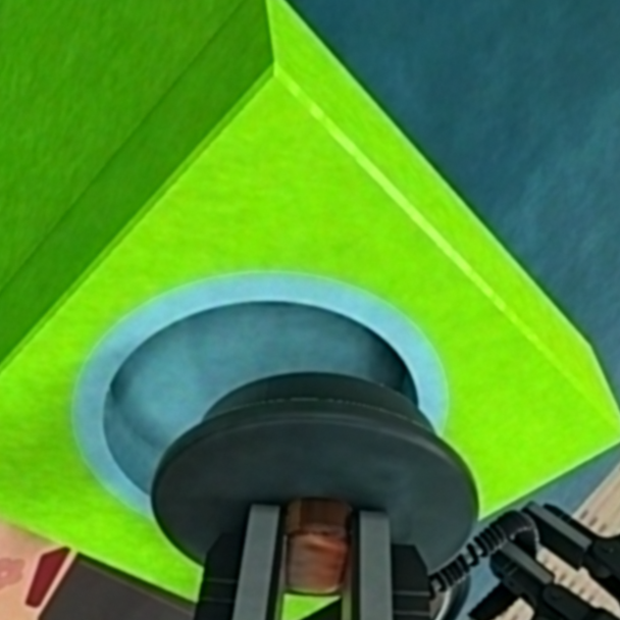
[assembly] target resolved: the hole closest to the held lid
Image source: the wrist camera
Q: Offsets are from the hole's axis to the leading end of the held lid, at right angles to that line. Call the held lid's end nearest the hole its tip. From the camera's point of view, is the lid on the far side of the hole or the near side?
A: The far side

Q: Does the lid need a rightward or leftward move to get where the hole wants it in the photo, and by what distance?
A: Leftward, 10 mm

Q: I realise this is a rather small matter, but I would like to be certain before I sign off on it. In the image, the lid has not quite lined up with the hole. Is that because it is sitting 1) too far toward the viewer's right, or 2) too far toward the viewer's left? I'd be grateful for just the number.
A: 1

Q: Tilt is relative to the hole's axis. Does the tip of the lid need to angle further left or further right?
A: Further left

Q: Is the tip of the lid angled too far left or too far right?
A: Too far right

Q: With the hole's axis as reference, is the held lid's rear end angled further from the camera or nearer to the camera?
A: Further

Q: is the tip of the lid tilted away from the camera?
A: no
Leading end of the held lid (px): [316, 456]
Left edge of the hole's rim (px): [107, 446]
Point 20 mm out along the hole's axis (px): [268, 508]
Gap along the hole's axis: 5 mm
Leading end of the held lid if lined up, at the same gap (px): [264, 449]
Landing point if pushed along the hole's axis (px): [314, 438]
